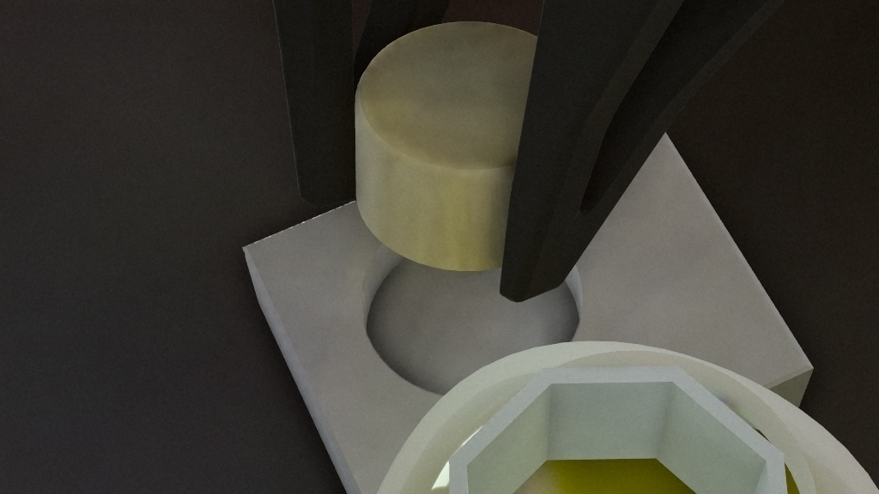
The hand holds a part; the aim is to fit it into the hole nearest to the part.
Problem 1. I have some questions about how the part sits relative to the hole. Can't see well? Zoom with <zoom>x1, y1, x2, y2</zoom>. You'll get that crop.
<zoom>200, 0, 640, 440</zoom>
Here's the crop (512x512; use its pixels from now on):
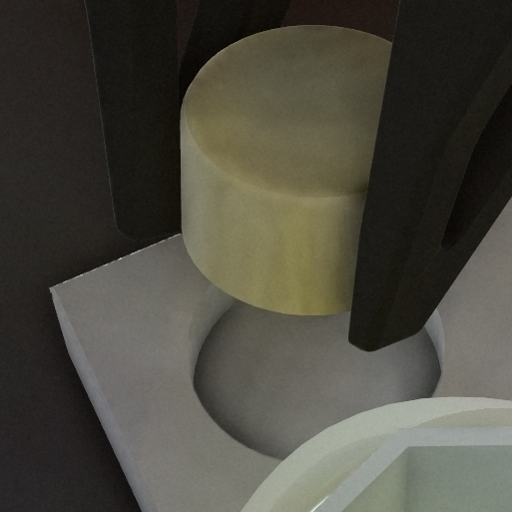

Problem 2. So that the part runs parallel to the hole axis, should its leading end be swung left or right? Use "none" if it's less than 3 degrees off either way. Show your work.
Leading end at [309, 221]
20 mm back along its center line: [314, 109]
If it were straight, that would be at [305, 141]
The difference has a component of 10.3 px right
At about 8.02 px/mm, that's 10.3 / 8.02 = 1.3 mm
Its top leans asin(1.3 / 20) = 4° that way, so its leading end points left
Final answer: right

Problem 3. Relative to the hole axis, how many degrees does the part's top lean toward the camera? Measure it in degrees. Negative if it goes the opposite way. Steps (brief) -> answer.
Leading end at [309, 221]
20 mm back along its center line: [314, 109]
If it were straight, that would be at [305, 141]
The difference has a component of 34.7 px away from the camera
At about 6.77 px/mm, that's 34.7 / 6.77 = 5.1 mm
Its top leans asin(5.1 / 20) = 15° that way, so its leading end points toward the camera
Final answer: -15
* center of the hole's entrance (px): [315, 345]
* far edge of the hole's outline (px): [310, 233]
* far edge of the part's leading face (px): [303, 134]
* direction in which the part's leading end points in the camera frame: [-0.02, 0.68, 0.73]
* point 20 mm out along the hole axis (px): [312, 282]
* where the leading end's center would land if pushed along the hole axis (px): [315, 343]
